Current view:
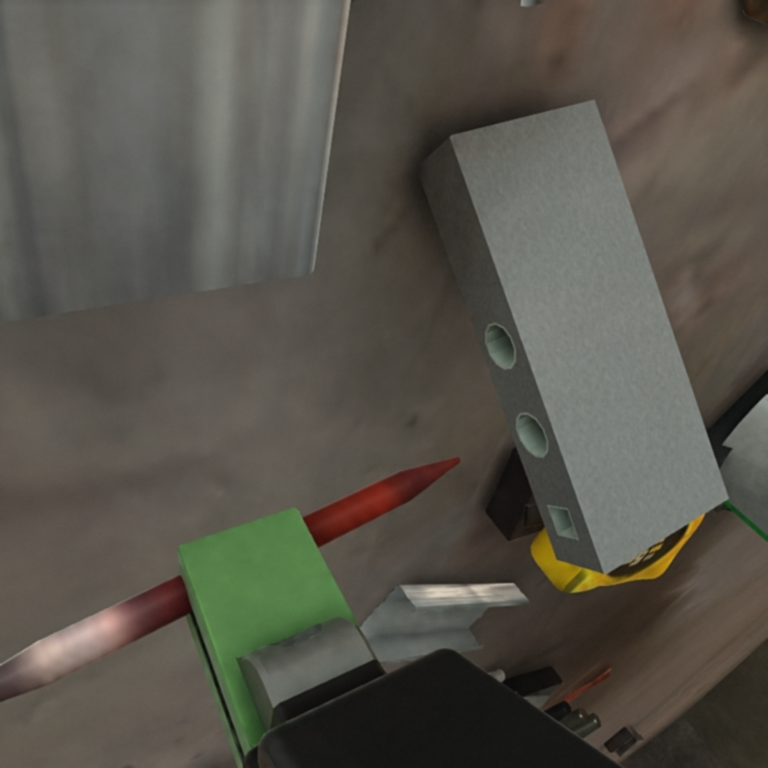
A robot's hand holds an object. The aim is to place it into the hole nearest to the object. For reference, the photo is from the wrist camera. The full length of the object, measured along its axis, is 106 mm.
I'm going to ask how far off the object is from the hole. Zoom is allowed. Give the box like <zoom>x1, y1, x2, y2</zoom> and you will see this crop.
<zoom>340, 290, 620, 570</zoom>
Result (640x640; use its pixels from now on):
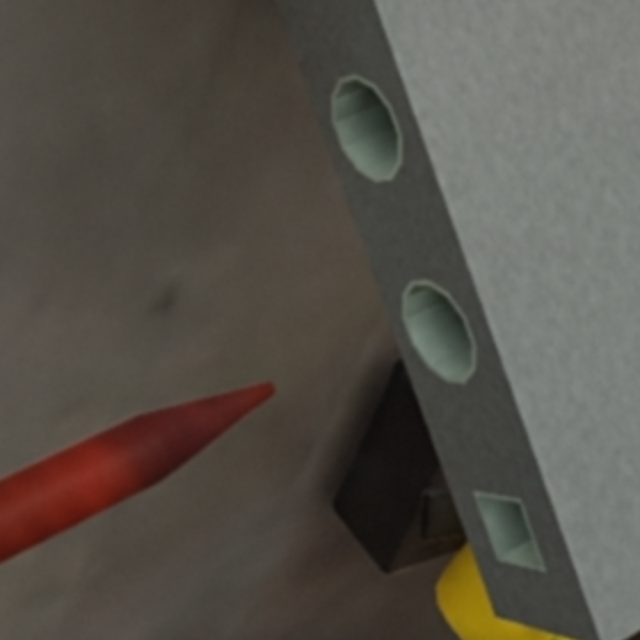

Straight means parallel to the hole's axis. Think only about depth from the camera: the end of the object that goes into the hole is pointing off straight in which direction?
Away from the camera

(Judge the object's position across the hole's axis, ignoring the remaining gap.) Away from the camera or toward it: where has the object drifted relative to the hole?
Away from it

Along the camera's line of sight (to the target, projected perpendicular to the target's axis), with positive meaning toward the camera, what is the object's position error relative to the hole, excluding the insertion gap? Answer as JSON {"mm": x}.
{"mm": -2.4}
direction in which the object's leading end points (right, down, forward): [0.78, -0.29, 0.55]
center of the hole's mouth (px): (438, 331)
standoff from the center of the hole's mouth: 19.6 mm
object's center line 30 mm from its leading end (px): (47, 497)
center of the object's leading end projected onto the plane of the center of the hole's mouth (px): (418, 317)
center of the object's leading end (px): (273, 386)
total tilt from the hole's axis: 12 degrees
